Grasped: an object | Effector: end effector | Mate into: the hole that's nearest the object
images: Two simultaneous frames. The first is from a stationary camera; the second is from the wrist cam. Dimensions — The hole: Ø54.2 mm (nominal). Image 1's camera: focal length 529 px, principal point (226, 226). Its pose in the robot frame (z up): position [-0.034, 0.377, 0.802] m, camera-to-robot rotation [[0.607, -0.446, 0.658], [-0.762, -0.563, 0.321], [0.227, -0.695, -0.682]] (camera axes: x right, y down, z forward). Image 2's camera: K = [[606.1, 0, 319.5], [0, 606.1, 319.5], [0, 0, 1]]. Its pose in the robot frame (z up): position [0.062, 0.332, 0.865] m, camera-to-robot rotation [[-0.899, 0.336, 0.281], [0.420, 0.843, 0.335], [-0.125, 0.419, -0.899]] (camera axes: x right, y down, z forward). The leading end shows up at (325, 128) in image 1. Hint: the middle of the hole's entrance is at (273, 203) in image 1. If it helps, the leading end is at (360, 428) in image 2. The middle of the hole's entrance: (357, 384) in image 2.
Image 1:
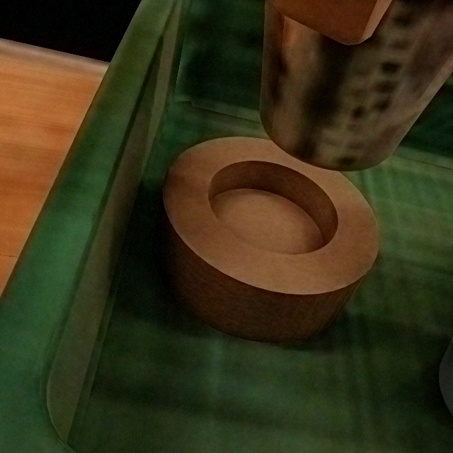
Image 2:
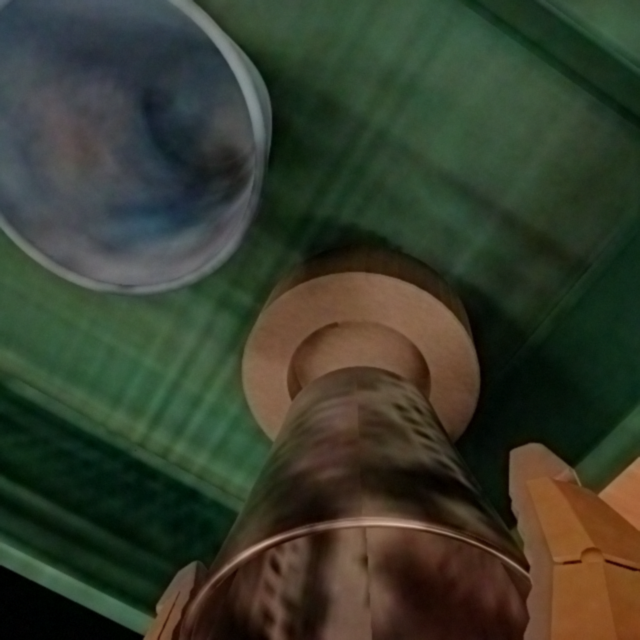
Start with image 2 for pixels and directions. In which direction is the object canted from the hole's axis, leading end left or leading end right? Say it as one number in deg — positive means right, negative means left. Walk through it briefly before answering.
Leading end at (360, 428)
50 mm back along its center line: (366, 557)
If it were straight, that would be at (345, 558)
The difference has a component of 20.7 px right
At about 4.51 px/mm, that's 20.7 / 4.51 = 4.6 mm
Its tail end leans asin(4.6 / 50) = 5° that way, so its leading end points left
Answer: -5

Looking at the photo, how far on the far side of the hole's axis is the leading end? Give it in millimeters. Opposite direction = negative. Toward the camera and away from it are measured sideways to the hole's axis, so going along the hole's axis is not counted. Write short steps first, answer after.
Image 2: leading end at (360, 428), hole at (357, 384)
Image 1: leading end at (325, 128), hole at (273, 203)
Let g be the gap along the axis, d the offset away from image 2's camera, and s the offset to the right in image 2
s ≈ 2.4 mm
In image 2 it looks 12.7 mm out along the axis: 0.52 g + 0.86 d - 0.01 s = 12.7
In image 1 it looks 28.8 mm out along the axis: 0.78 g + 0.48 d - 0.4 s = 28.8
Solving: g = 46.3 mm, d = -13.2 mm
Answer: -13.2

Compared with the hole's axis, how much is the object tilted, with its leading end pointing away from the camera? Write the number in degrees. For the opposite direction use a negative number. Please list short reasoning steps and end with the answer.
If it were straight, the object would be seen about 35° from end-on
It's seen about 34° from end-on
Its tail end leans 35 - 34 = 1° toward the camera, so its leading end points away from the camera
Answer: 1
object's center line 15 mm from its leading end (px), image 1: (339, 89)
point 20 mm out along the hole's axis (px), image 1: (289, 165)
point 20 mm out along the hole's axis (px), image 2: (354, 414)
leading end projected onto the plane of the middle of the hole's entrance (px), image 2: (368, 355)
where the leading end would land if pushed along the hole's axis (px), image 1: (282, 227)

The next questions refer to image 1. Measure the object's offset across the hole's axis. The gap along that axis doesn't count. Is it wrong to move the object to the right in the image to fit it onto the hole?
Yes

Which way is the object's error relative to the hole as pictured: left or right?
Right
